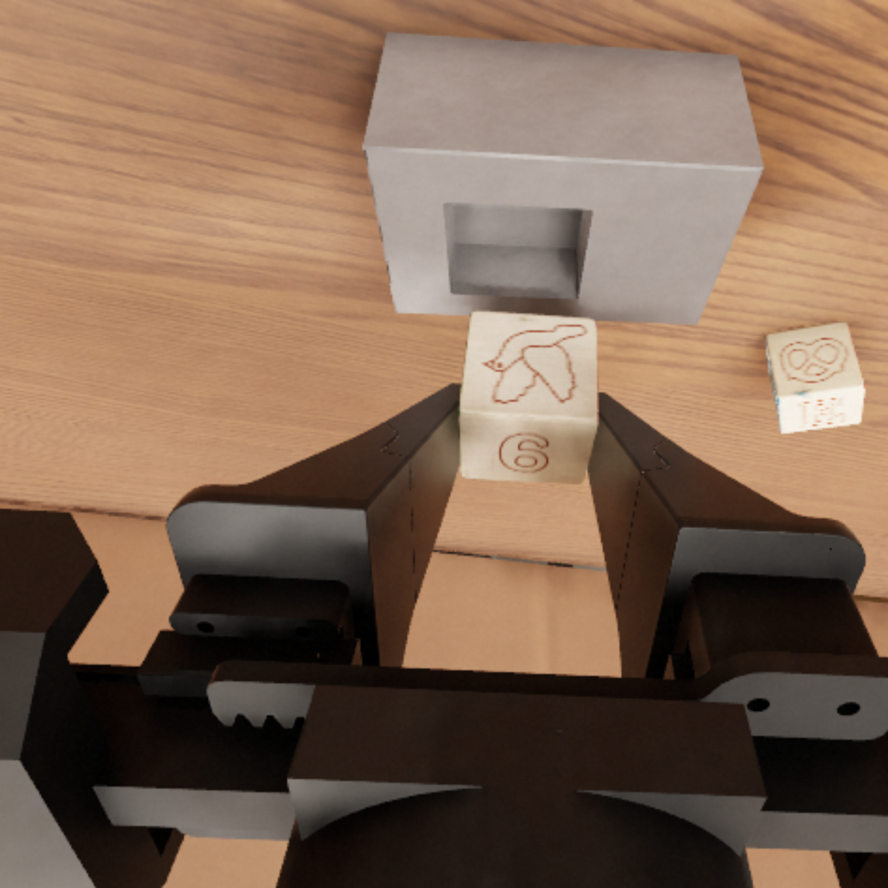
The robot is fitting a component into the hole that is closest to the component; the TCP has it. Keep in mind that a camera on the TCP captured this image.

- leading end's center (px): (530, 350)
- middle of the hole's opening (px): (516, 255)
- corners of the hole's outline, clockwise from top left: (442, 202), (593, 209), (578, 299), (450, 294)
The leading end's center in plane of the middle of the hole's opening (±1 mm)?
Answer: no
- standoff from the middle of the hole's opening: 16.5 mm
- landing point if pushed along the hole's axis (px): (531, 298)
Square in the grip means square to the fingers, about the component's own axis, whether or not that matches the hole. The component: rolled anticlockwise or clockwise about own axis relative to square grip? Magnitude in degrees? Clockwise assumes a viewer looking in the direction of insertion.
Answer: clockwise, 1 degree
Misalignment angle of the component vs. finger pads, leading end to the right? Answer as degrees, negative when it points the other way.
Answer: 0
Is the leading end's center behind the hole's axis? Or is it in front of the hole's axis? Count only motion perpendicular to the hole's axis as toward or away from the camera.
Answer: behind
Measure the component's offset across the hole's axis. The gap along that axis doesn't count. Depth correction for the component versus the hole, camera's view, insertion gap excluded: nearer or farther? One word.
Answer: nearer
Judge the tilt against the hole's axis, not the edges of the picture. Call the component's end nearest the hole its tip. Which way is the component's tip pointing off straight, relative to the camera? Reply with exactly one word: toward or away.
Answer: away
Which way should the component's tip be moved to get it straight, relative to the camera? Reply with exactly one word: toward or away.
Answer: toward
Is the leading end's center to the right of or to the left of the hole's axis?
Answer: right
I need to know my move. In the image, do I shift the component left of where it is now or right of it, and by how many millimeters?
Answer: Left of it, 4.1 mm
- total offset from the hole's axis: 18.0 mm
